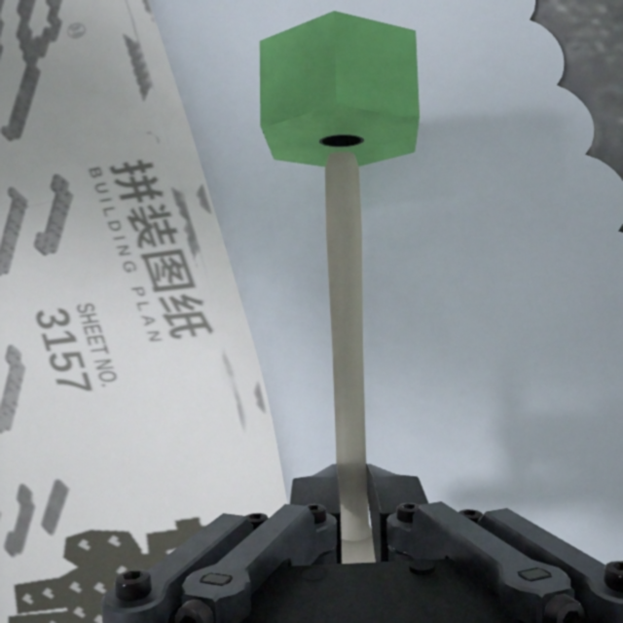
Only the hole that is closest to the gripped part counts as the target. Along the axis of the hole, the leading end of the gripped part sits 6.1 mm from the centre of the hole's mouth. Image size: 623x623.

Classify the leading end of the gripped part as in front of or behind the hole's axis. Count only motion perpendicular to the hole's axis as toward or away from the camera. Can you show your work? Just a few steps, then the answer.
Leading end at x=341, y=152, hole at x=341, y=140
Gap along the axis ≈ 6.1 mm
Pushed straight in, it lands at x=341, y=134
Its miss has a component of 6.5 px toward the viewer
Scale that way ≈ 1.14 px/mm
Offset = 6.5 / 1.14 = 5.7 mm
Final answer: in front
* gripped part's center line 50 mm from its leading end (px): x=346, y=299
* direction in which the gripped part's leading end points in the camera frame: [-0.02, -0.99, 0.16]
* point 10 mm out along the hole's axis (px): x=342, y=168
